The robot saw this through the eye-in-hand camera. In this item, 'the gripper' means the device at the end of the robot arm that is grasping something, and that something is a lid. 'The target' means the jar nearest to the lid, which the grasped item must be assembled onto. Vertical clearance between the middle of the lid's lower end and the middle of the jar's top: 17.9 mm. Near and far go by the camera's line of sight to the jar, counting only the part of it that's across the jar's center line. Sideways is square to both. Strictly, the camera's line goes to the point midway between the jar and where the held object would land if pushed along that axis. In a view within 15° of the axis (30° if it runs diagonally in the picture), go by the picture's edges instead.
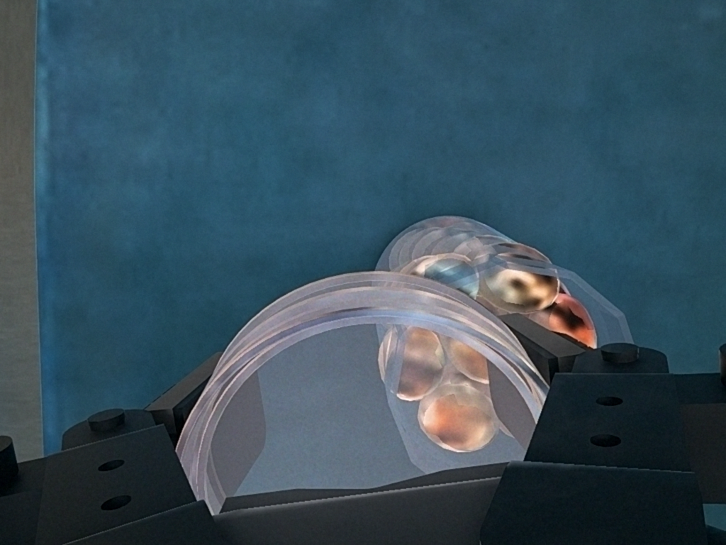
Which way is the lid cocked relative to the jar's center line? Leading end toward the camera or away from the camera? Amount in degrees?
5.7 degrees toward
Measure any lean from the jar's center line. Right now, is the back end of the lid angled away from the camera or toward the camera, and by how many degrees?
Away from the camera, 5.7 degrees
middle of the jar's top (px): (516, 389)
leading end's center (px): (374, 436)
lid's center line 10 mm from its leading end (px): (378, 471)
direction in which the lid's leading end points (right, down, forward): [-0.03, -0.24, 0.97]
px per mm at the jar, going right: 5.3
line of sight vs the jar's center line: 23.8 degrees
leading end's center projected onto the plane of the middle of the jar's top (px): (370, 398)
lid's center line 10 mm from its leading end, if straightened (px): (377, 464)
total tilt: 6.0 degrees
